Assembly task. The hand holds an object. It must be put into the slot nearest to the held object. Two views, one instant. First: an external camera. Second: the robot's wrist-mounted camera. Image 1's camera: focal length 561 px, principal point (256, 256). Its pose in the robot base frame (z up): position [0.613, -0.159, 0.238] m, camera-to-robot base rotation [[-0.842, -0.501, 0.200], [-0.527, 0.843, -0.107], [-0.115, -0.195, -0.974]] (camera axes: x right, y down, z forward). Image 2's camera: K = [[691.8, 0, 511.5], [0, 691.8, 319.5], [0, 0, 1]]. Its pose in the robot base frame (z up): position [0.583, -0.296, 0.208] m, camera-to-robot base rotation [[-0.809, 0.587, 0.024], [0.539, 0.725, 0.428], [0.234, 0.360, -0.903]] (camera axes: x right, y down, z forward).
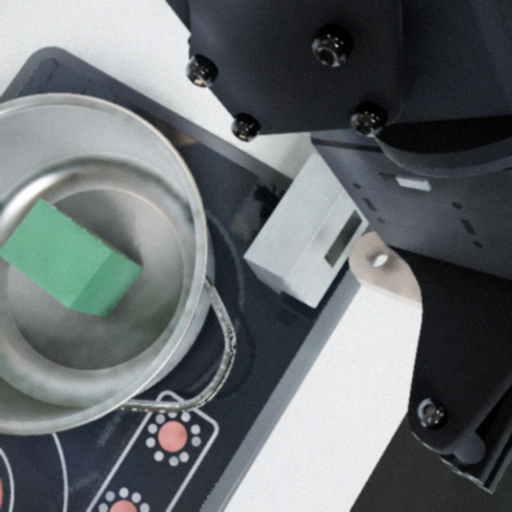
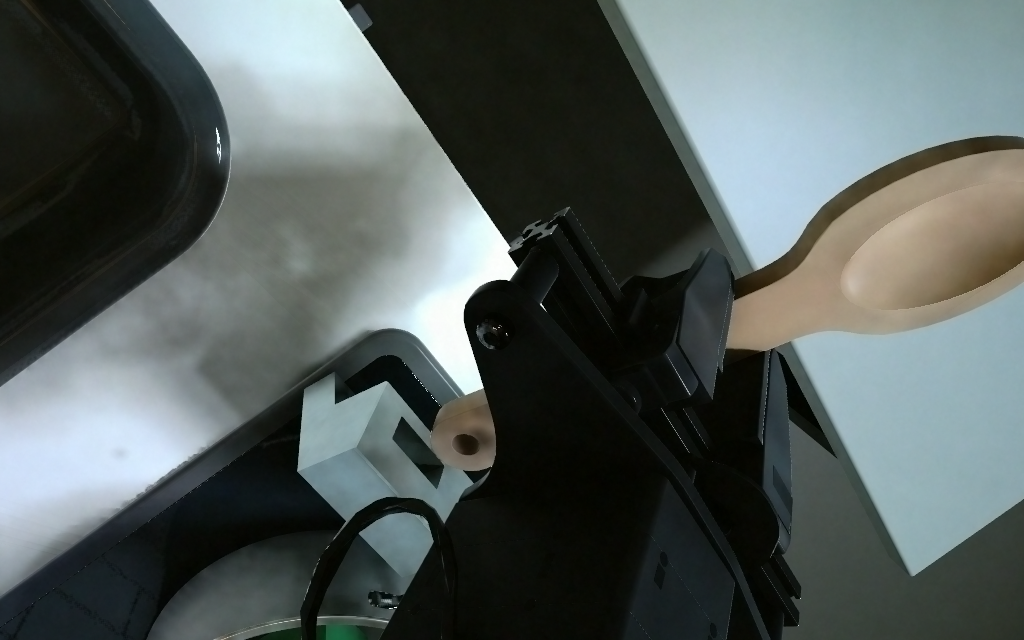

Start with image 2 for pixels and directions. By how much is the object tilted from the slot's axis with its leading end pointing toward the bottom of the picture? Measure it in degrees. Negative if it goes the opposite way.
1
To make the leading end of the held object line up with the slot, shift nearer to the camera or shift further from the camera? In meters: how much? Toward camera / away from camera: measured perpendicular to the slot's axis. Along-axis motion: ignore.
0.0021 m nearer
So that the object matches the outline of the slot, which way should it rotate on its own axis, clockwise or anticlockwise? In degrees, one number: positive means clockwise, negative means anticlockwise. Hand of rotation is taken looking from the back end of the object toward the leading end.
0
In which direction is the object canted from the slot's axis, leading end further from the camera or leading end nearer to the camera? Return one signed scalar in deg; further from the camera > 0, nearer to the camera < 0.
0
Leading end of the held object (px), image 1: (355, 250)
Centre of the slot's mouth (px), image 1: (343, 238)
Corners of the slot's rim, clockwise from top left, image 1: (355, 208), (362, 221), (332, 268), (323, 257)
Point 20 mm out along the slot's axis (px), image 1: (392, 260)
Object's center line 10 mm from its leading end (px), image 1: (380, 261)
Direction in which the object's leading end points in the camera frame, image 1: [-0.73, -0.37, 0.57]
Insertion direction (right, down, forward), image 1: [-0.72, -0.38, 0.58]
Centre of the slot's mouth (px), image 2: (419, 452)
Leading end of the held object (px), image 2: (440, 446)
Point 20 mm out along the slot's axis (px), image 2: (478, 429)
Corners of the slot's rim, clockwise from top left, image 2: (401, 415), (444, 465), (437, 489), (391, 438)
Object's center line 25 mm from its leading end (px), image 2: (516, 414)
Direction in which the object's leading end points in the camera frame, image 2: [-0.83, 0.40, 0.39]
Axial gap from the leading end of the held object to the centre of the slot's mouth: 0.0056 m
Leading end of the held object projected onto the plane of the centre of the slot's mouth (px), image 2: (424, 452)
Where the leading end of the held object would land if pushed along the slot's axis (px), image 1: (342, 244)
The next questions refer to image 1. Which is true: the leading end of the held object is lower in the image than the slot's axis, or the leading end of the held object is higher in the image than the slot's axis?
Lower
